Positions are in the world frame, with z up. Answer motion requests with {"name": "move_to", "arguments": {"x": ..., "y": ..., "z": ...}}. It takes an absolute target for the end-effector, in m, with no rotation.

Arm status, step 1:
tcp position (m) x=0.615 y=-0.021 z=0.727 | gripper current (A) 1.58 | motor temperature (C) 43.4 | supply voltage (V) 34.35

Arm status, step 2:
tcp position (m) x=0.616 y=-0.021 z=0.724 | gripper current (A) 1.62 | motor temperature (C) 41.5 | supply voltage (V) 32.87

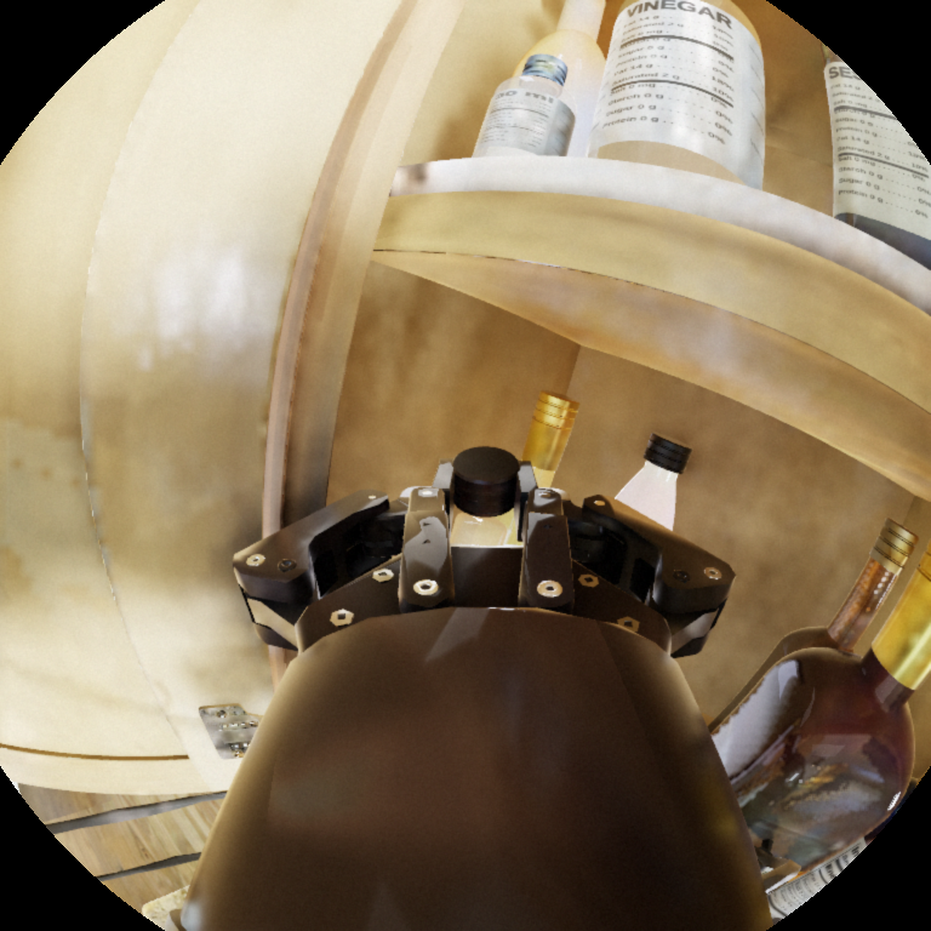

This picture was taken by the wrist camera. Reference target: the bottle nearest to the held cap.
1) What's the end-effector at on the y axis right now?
-0.021
